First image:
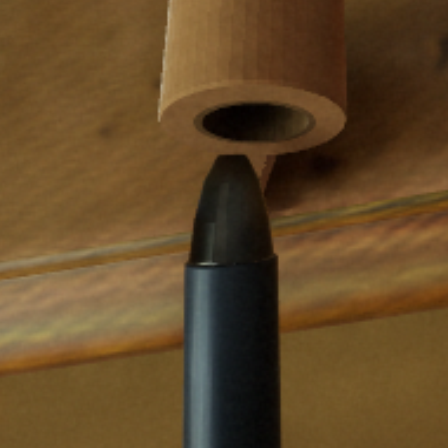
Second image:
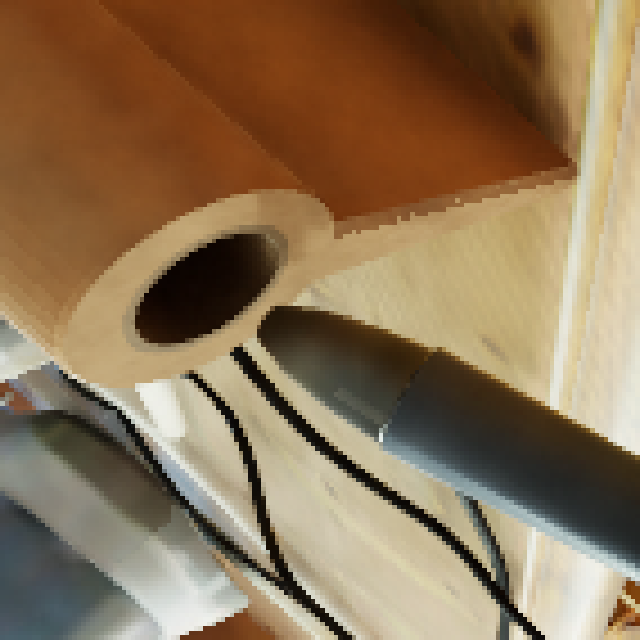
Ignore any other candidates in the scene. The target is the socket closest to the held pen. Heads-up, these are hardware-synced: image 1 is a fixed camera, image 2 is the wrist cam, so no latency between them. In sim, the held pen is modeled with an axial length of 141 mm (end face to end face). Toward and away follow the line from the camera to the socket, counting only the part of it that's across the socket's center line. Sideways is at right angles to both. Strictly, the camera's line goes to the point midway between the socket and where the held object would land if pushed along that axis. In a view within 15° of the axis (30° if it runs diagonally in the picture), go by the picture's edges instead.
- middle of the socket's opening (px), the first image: (256, 123)
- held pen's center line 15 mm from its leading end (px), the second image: (441, 413)
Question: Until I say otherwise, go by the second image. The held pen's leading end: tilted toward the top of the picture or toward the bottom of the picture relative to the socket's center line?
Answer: down
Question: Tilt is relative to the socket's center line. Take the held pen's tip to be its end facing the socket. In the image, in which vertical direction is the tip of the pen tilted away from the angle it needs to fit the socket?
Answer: Down
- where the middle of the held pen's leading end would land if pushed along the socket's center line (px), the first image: (232, 133)
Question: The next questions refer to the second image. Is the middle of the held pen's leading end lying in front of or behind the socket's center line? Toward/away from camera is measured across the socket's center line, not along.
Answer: behind
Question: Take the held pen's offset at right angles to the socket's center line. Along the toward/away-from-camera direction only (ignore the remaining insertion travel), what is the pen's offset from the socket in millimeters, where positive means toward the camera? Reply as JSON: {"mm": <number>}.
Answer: {"mm": -3.9}
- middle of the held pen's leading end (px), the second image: (265, 319)
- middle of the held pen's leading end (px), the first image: (231, 152)
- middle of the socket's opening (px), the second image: (210, 289)
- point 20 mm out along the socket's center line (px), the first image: (250, 296)
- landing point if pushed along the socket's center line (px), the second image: (241, 298)
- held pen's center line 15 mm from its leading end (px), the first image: (232, 283)
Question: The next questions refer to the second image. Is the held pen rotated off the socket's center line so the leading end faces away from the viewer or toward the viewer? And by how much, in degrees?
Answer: 7.1° toward
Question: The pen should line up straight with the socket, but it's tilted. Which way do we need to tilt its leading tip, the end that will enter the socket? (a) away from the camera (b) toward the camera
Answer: a
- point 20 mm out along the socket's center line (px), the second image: (408, 460)
